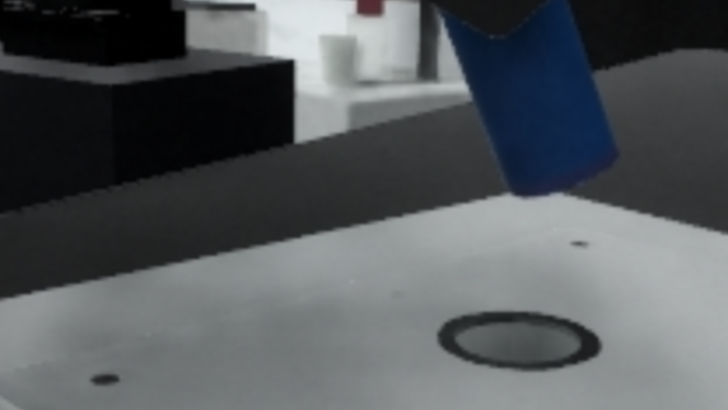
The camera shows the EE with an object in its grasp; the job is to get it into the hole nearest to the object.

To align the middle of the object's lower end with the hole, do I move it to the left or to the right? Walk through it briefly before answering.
Leading end at (563, 174), hole at (517, 338)
Gap along the axis ≈ 21.3 mm
Pushed straight in, it lands at (553, 321)
Its miss has a component of 33.7 px to the right
Scale that way ≈ 7.23 px/mm
Offset = 33.7 / 7.23 = 4.7 mm
So: left
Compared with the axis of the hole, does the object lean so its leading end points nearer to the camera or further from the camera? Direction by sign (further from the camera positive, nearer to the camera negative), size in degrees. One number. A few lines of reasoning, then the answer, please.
If it were straight, the object would be seen about 78° from end-on
It's seen about 74° from end-on
Its tail end leans 78 - 74 = 4° nearer to the camera, so its leading end points further from the camera
So: 4
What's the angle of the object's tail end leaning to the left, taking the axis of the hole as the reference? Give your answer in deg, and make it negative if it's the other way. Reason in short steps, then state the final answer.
Leading end at (563, 174)
10 mm back along its center line: (540, 106)
If it were straight, that would be at (569, 101)
The difference has a component of 28.9 px to the left
At about 7.46 px/mm, that's 28.9 / 7.46 = 3.9 mm
Its tail end leans asin(3.9 / 10) = 23° that way, so its leading end points to the right
So: 23
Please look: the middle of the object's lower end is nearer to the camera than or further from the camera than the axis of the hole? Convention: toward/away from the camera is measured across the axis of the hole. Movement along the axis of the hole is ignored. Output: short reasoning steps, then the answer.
Leading end at (563, 174), hole at (517, 338)
Gap along the axis ≈ 21.3 mm
Pushed straight in, it lands at (553, 321)
Its miss has a component of 19.8 px further from the camera
Scale that way ≈ 2.52 px/mm
Offset = 19.8 / 2.52 = 7.9 mm
So: further
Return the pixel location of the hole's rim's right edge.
(581, 343)
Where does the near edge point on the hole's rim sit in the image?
(515, 362)
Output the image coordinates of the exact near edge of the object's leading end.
(565, 192)
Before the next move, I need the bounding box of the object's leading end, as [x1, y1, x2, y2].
[508, 150, 619, 200]
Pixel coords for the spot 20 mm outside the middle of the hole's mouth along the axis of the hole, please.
(527, 194)
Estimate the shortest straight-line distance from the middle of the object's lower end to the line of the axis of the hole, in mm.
9.1 mm
